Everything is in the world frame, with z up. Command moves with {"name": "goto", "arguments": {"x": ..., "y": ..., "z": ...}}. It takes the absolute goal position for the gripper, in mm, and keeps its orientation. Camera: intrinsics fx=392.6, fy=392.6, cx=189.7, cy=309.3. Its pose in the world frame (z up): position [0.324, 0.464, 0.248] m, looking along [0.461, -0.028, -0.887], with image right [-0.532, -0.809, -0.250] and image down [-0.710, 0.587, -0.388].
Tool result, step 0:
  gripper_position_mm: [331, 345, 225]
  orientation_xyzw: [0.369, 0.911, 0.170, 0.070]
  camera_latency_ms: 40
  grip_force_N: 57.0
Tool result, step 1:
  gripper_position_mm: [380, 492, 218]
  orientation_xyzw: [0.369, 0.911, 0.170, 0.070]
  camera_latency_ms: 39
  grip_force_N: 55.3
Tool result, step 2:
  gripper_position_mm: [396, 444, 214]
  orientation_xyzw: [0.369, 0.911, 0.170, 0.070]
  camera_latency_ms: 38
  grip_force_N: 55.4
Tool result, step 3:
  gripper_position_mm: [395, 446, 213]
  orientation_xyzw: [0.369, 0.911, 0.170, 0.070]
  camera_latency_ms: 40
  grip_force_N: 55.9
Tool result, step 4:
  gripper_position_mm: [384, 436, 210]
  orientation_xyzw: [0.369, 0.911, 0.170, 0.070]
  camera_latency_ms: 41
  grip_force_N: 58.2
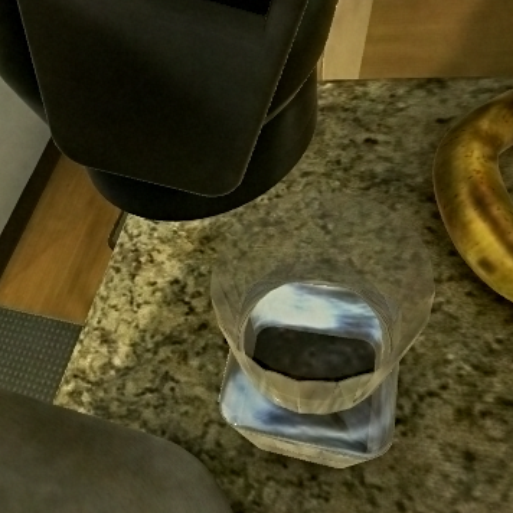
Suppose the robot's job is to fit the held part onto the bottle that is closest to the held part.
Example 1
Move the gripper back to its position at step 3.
{"name": "goto", "arguments": {"x": 395, "y": 446, "z": 213}}
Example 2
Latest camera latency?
41 ms
